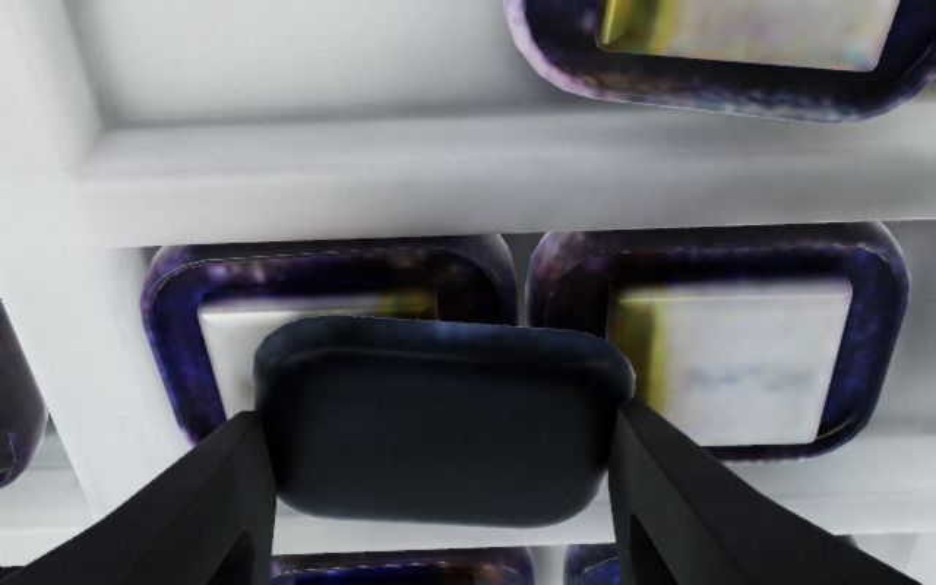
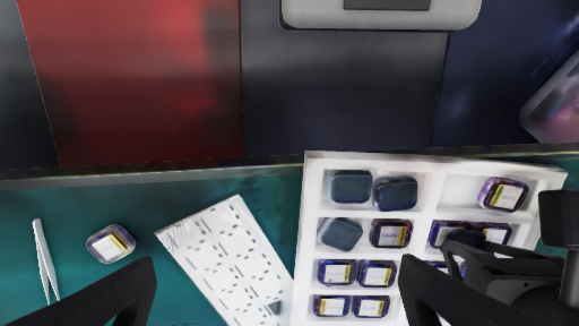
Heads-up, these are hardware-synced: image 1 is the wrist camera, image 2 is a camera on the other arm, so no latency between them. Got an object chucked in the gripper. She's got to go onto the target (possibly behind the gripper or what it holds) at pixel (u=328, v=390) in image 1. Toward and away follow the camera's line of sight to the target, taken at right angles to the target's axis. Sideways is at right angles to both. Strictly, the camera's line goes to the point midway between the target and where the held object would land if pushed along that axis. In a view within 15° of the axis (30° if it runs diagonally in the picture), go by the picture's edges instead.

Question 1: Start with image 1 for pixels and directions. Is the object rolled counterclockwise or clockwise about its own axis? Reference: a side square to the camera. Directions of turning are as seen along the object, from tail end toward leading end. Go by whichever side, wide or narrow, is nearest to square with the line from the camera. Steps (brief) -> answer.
Across its leading end, its midline runs from (255, 417) to (617, 437)
Square to the camera, that would run from (256, 426) to (619, 428)
So it's rolled about 4° clockwise
Final answer: clockwise
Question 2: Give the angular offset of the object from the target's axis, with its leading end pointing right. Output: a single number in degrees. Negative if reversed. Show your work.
Leading end at (439, 427)
10 mm back along its center line: (438, 493)
If it were straight, that would be at (437, 486)
The difference has a component of 1.8 px right
At about 8.37 px/mm, that's 1.8 / 8.37 = 0.2 mm
Its tail end leans asin(0.2 / 10) = 1° that way, so its leading end points left
Final answer: -1
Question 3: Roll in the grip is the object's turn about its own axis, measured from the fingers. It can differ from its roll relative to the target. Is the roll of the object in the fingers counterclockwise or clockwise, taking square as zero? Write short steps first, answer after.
Across its leading end, its midline runs from (255, 417) to (617, 437)
Square in the fingers, that would run from (257, 431) to (620, 423)
So it's rolled about 7° clockwise
Final answer: clockwise
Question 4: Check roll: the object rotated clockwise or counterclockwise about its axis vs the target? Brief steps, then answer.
Across its leading end, its midline runs from (255, 417) to (617, 437)
Matched to the target, that would run from (258, 435) to (621, 419)
So it's rolled about 9° clockwise
Final answer: clockwise
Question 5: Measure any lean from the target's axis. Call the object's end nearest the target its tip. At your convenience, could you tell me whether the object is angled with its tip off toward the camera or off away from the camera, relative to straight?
Toward
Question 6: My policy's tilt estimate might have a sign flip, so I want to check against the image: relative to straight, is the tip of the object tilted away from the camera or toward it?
The tip is tilted toward the camera.
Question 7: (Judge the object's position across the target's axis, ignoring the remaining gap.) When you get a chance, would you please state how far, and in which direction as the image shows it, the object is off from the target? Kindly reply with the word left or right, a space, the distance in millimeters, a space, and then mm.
right 14.5 mm
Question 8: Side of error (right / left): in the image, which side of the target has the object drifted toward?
Right
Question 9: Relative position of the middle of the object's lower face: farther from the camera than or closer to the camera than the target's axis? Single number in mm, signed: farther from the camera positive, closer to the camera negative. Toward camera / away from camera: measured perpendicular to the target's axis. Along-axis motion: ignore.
1.5
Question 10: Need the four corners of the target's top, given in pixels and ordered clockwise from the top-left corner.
(192, 312), (434, 301), (449, 458), (236, 467)
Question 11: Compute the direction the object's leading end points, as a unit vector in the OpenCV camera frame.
[-0.01, -0.69, 0.73]
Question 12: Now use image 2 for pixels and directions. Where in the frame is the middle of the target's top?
(450, 237)
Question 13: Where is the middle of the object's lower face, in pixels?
(462, 242)
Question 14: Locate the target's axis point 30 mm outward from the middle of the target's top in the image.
(465, 254)
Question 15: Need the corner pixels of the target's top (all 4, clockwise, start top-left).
(440, 227), (465, 228), (459, 247), (434, 246)
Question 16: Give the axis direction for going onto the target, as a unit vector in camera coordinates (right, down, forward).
[-0.04, -0.38, 0.92]
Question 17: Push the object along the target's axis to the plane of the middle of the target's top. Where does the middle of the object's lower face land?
(460, 240)
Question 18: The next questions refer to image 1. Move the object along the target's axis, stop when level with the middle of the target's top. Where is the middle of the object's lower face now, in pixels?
(439, 408)
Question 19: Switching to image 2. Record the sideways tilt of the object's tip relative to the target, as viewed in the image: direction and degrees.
Right, 5°
